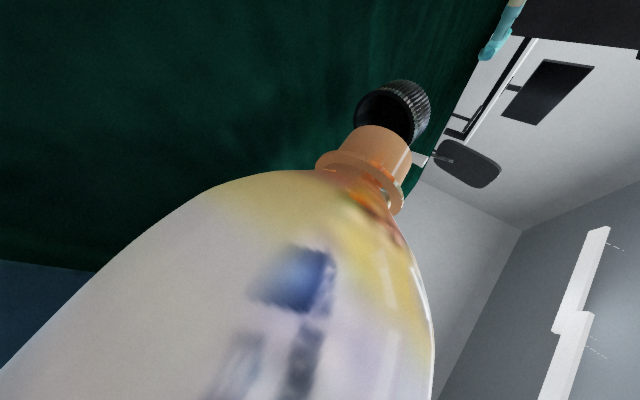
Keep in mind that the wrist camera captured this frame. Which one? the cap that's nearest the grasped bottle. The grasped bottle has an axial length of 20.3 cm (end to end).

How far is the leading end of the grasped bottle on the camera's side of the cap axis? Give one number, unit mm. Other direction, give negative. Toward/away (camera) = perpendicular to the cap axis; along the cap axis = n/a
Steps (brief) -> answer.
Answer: Leading end at (376, 154), cap at (380, 127)
Gap along the axis ≈ 19.7 mm
Pushed straight in, it lands at (402, 131)
Its miss has a component of 14.5 px nearer to the camera
Scale that way ≈ 2.14 px/mm
Offset = 14.5 / 2.14 = 6.8 mm
Answer: +6.8

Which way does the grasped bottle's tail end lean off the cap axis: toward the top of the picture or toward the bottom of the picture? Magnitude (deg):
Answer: Down, 13 deg
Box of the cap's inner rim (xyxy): [356, 95, 410, 153]
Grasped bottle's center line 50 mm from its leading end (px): (297, 279)
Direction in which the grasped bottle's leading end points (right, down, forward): [0.54, -0.76, 0.37]
